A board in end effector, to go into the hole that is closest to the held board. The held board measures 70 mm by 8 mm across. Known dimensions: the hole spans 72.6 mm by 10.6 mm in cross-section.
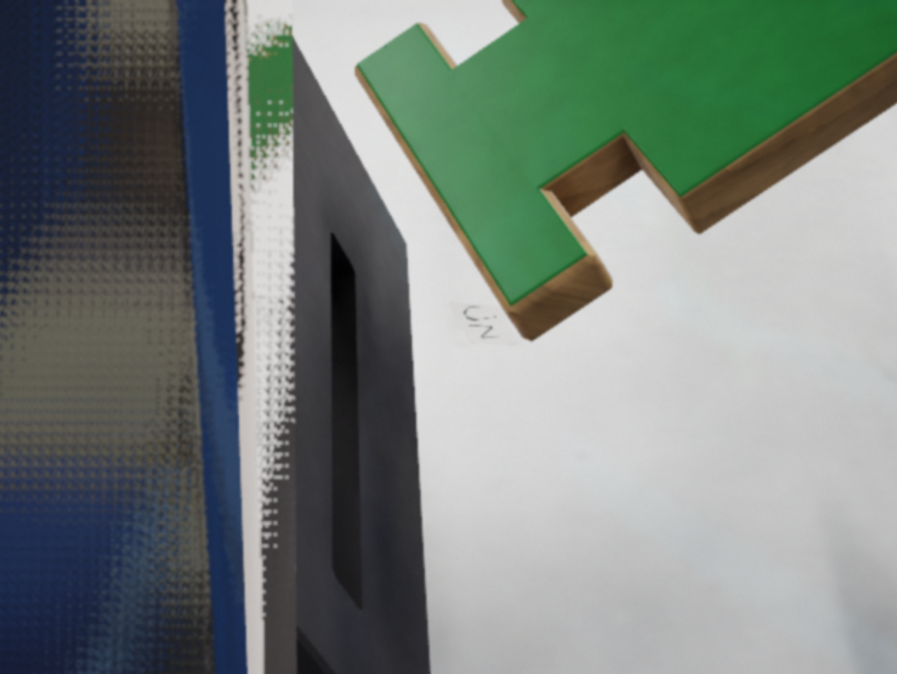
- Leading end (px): (430, 193)
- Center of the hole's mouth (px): (345, 404)
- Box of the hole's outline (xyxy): [330, 228, 362, 613]
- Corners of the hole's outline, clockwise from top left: (330, 228), (355, 270), (362, 613), (332, 573)
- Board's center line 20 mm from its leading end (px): (545, 115)
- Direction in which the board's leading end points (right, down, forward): [-0.83, 0.55, 0.06]
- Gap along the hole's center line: 26.1 mm
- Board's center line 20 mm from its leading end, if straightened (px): (561, 149)
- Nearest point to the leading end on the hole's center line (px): (501, 356)
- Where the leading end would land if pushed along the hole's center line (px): (266, 247)

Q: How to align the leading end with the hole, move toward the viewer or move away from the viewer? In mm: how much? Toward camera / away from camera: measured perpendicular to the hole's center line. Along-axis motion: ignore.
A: Away, 14.0 mm

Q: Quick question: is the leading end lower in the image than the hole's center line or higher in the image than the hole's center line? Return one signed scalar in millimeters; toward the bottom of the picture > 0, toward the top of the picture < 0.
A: -26.3

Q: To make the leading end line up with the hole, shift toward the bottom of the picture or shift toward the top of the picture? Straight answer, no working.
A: Down

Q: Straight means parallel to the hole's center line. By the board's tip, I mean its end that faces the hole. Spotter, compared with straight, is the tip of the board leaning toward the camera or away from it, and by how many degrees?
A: Toward the camera, 9°

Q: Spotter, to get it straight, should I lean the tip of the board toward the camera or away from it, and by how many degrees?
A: Away from the camera, 9°

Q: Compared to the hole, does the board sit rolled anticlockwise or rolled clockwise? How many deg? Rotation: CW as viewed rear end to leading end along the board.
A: 0°

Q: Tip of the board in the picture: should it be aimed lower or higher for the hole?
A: higher

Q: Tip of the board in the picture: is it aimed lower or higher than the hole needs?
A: lower
